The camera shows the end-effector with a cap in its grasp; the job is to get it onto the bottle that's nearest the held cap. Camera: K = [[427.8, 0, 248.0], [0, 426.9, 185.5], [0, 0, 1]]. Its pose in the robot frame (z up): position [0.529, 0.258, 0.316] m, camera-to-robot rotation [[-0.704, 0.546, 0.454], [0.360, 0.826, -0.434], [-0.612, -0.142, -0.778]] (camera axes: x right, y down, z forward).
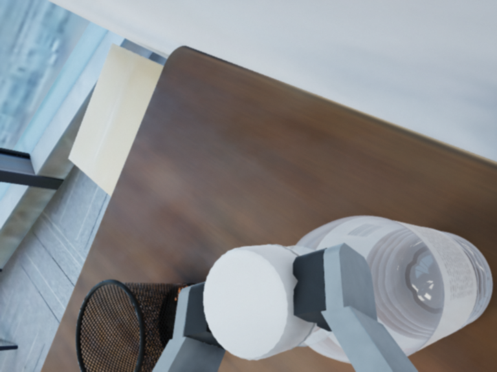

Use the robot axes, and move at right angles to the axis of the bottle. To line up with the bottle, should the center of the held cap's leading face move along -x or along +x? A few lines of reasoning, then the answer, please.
Move toward the bottom of the picture ≈ 0.4 mm, along [0.34, 0.94, 0.00]
Move to the far side ≈ 2.5 mm, along [0.94, -0.34, 0.00]
x: 0.4 × 0.34 + 2.5 × 0.94 = 2.5 mm
=> +x

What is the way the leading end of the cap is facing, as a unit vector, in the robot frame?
[0.00, -0.06, -1.00]

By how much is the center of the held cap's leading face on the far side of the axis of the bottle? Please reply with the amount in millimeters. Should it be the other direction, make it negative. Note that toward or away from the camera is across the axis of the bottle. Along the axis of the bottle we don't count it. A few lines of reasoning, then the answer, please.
Leading end at [277, 295], bottle at [295, 294]
Gap along the axis ≈ 14.3 mm
Pushed straight on, it lands at [301, 293]
Its miss has a component of 6.3 px to the near side
Scale that way ≈ 2.56 px/mm
Offset = 6.3 / 2.56 = 2.5 mm
=> -2.5

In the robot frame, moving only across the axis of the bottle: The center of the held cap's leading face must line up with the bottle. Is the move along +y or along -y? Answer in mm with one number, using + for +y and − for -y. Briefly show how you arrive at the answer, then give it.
Move toward the bottom of the picture ≈ 0.4 mm, along [0.34, 0.94, 0.00]
Move to the far side ≈ 2.5 mm, along [0.94, -0.34, 0.00]
y: 0.4 × 0.94 + 2.5 × -0.34 = -0.5 mm
=> -0.5

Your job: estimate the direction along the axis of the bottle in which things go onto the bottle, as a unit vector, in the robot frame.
[0.00, 0.00, -1.00]

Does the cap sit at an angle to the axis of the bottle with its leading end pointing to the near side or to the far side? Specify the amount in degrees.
far side, 1 deg

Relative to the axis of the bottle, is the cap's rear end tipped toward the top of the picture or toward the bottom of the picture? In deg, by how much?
down, 3 deg
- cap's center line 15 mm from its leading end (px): [248, 301]
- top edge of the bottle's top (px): [289, 246]
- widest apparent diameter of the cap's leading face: 105 px
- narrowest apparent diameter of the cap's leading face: 85 px
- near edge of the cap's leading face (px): [322, 290]
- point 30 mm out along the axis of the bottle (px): [239, 300]
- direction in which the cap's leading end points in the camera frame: [0.59, 0.09, 0.80]
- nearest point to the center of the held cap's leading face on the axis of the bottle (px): [271, 297]
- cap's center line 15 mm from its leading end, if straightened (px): [247, 298]
